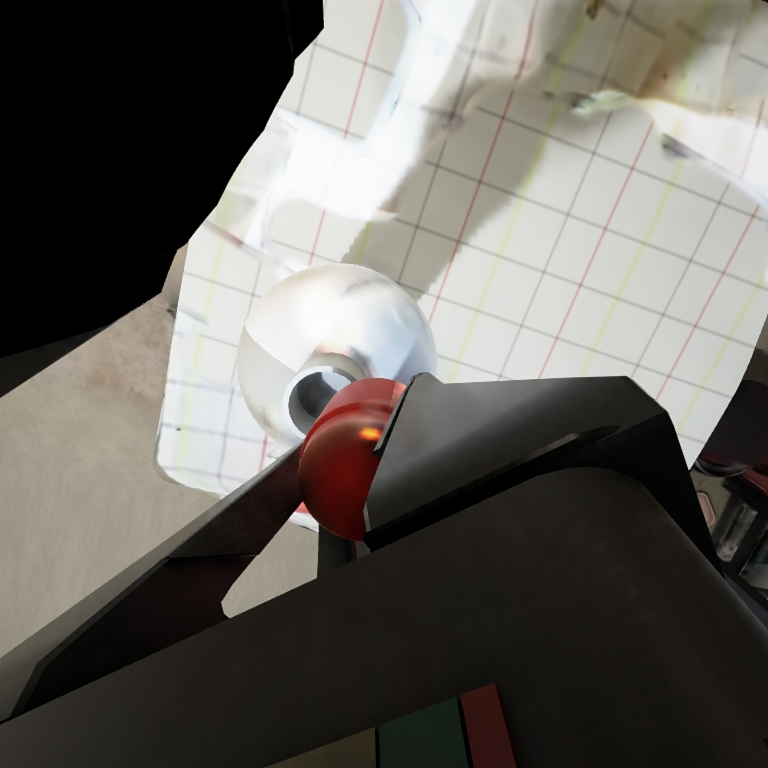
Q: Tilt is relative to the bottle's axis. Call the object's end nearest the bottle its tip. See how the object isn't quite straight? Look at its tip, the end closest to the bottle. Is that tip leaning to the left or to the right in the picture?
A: Right

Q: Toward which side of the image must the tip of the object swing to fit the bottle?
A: Left

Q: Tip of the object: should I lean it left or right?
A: Left.

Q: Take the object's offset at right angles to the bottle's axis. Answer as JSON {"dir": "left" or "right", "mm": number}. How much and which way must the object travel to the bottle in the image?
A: {"dir": "left", "mm": 14}

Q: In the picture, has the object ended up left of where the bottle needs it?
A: No

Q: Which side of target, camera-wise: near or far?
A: Far.

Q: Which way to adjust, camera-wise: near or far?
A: Near.
